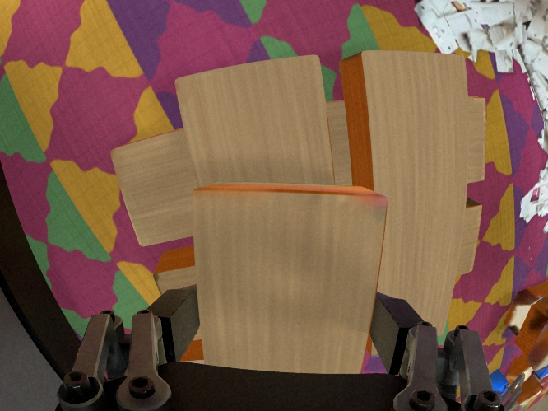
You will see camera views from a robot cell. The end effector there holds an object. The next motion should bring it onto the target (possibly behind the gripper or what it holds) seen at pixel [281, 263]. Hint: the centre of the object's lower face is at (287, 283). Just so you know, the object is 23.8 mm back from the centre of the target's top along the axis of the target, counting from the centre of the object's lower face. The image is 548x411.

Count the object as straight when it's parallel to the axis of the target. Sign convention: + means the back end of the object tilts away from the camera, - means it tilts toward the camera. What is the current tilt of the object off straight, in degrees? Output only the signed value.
-12
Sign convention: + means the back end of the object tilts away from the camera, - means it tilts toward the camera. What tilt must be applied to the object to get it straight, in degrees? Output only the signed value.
+12
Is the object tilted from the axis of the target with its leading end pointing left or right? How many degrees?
right, 7°
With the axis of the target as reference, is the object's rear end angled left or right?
left
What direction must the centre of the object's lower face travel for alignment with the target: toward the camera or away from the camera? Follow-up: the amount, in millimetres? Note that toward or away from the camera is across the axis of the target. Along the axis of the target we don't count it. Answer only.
away, 0.9 mm
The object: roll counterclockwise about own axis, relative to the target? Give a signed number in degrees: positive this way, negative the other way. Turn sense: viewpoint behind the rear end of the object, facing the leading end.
-11
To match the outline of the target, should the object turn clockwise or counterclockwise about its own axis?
counterclockwise
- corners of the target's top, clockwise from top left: (172, 78), (319, 53), (346, 367), (258, 386)
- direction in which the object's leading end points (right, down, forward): [0.04, -0.24, 0.97]
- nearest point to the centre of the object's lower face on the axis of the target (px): (287, 284)
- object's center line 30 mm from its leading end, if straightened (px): (296, 318)
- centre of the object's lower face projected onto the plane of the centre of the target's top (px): (281, 262)
